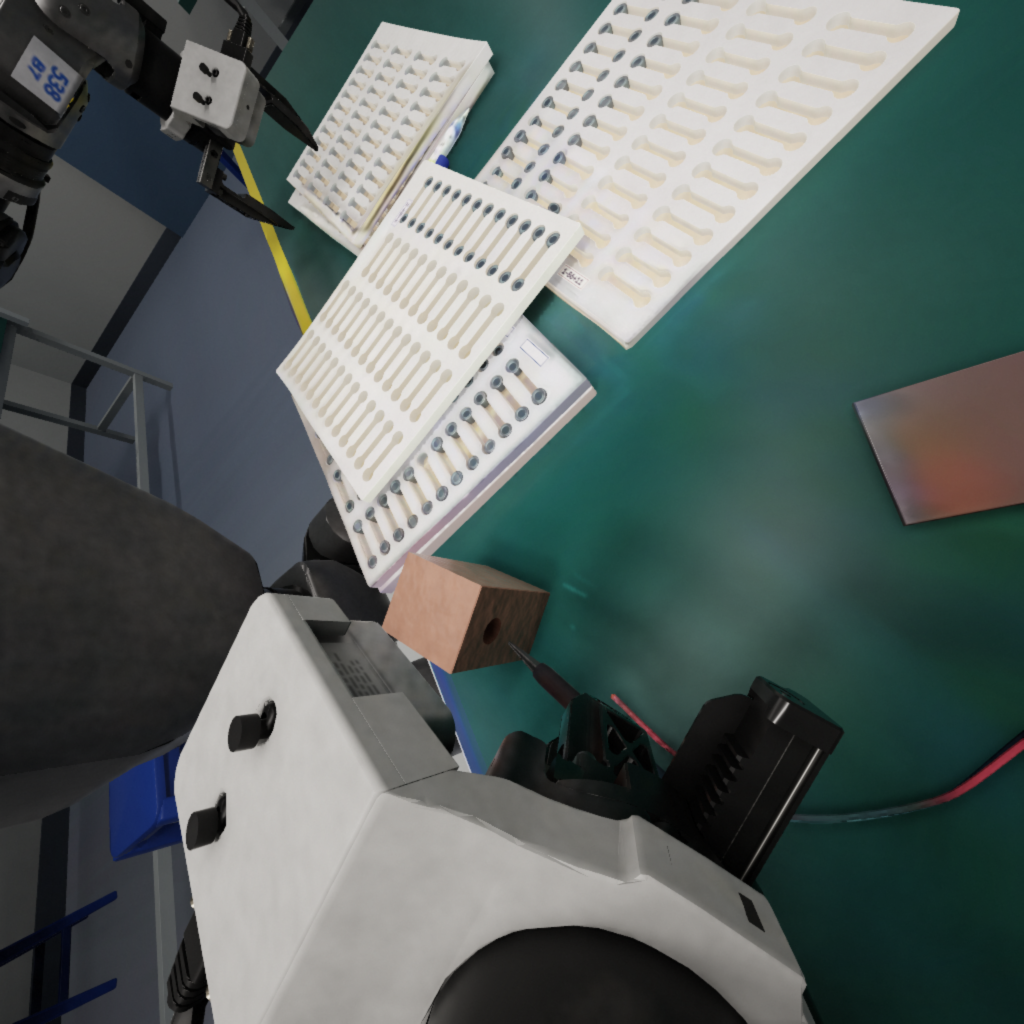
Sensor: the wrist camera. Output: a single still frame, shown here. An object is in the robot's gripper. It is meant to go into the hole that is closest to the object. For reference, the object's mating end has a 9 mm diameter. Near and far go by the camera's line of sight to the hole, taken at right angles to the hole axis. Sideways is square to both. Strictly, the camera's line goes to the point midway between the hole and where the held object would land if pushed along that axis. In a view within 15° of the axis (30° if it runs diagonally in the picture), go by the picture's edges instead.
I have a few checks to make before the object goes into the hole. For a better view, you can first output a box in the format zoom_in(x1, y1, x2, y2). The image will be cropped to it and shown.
zoom_in(450, 570, 590, 710)
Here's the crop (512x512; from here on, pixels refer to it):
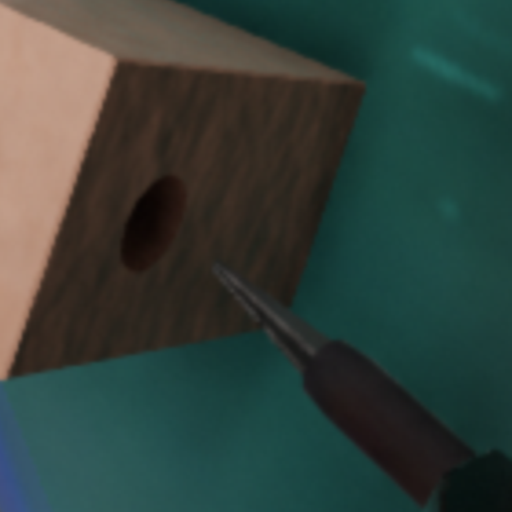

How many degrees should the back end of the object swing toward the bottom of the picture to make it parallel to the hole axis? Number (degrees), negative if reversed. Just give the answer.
-11

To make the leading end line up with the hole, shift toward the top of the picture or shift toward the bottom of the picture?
Up

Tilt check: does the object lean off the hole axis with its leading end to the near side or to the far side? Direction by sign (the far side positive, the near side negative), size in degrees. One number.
11
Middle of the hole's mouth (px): x=154, y=223
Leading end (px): x=215, y=263
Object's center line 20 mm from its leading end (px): x=311, y=352
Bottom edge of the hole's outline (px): x=130, y=271
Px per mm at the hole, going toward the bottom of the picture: 7.5
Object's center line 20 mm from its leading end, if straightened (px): x=339, y=330
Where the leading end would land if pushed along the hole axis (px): x=157, y=232
